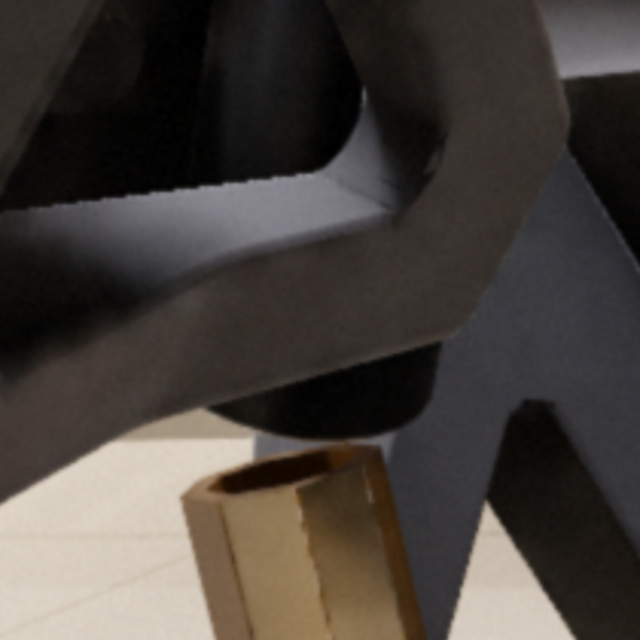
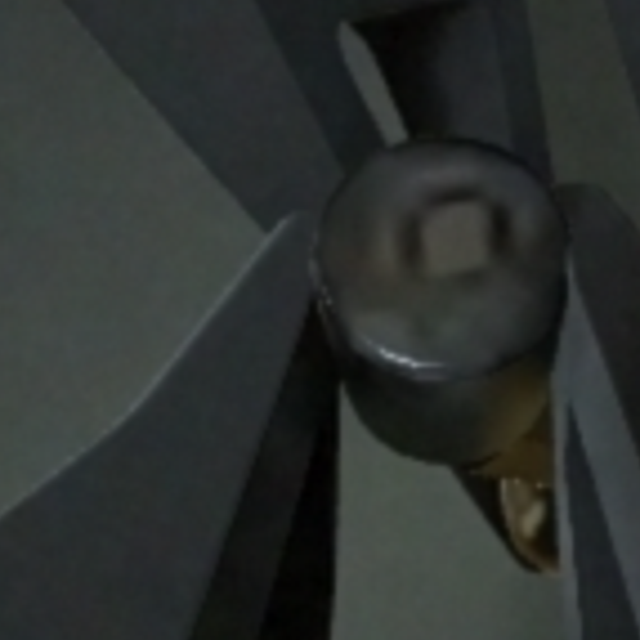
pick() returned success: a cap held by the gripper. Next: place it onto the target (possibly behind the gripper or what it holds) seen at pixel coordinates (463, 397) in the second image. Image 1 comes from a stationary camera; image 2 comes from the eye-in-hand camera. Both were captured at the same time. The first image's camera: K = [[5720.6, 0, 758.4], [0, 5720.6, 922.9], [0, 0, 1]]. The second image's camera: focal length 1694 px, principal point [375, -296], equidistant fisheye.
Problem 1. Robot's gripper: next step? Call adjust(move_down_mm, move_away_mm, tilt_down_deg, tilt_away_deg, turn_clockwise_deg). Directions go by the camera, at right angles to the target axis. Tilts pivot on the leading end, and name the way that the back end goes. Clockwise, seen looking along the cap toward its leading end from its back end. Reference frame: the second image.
adjust(1.9, 0.4, 12, 24, 0)
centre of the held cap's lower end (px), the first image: [294, 382]
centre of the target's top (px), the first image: [280, 470]
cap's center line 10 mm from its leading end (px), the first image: [320, 225]
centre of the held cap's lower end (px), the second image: [447, 366]
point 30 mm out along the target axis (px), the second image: [247, 328]
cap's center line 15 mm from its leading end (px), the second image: [445, 315]
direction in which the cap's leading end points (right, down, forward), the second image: [0.05, 0.59, 0.81]
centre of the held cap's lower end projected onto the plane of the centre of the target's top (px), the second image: [476, 375]
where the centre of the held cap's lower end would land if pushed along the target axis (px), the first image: [313, 462]

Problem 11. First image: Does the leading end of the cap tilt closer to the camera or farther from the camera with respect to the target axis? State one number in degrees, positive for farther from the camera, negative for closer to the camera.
18

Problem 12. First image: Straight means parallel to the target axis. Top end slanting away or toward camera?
toward
